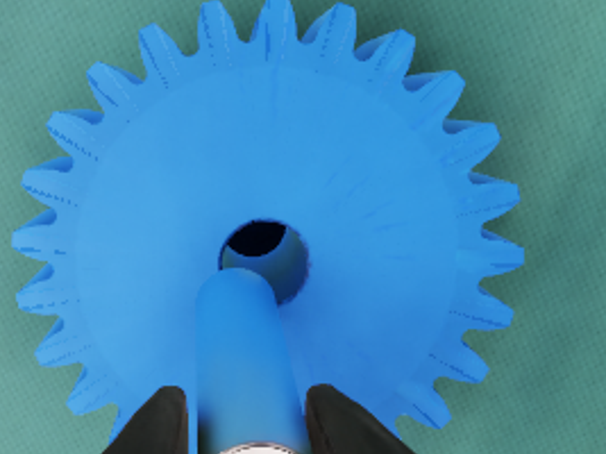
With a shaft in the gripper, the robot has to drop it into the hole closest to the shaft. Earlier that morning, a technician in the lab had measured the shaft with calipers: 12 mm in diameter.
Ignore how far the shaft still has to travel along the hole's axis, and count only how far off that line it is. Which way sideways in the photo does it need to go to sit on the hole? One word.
right
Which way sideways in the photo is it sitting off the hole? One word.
left
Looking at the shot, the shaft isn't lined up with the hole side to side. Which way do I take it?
Right
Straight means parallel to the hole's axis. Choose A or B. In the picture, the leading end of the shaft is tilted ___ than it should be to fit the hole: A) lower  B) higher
B
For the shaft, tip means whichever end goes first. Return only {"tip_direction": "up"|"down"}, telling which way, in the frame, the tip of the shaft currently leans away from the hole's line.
{"tip_direction": "up"}
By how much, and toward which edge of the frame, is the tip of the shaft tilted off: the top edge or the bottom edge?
9° toward the top edge
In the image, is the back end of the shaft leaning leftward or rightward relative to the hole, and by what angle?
Rightward, 2°
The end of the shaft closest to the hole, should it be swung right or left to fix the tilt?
It should be swung right.
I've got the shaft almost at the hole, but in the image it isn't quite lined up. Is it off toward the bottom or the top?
bottom
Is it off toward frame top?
No
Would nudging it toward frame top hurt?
No
